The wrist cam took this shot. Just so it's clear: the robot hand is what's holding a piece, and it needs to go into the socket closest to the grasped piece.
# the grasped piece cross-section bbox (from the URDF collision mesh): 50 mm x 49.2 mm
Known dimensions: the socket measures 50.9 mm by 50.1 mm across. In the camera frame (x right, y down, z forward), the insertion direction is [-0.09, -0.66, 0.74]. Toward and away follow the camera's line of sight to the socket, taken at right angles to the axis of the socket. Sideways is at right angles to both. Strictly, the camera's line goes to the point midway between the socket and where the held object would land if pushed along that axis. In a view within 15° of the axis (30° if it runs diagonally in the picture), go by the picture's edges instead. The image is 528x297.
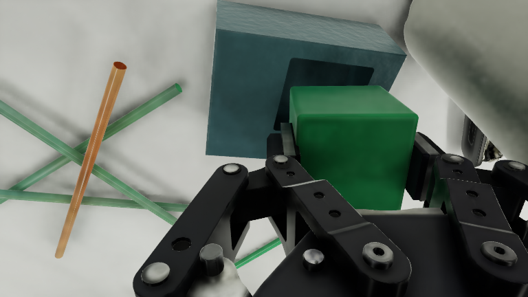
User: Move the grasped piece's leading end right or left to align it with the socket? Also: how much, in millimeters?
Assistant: 0 mm
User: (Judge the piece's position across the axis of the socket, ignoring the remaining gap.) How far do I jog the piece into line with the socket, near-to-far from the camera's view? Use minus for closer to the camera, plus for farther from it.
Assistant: -6 mm
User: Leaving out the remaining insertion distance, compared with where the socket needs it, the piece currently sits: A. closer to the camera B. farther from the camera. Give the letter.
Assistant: B
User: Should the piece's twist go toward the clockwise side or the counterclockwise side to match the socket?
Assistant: clockwise
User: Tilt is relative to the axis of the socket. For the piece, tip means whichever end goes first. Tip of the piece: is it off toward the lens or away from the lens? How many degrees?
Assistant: Away from the lens, 18.0°
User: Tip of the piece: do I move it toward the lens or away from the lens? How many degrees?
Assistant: Toward the lens, 18.0°
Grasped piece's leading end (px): (332, 128)
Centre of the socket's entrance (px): (321, 101)
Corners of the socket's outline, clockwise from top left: (290, 57), (375, 68), (345, 136), (272, 130)
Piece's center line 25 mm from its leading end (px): (340, 146)
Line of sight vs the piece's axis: 23.8 deg
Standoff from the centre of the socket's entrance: 21 mm
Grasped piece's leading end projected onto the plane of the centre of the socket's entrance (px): (323, 107)
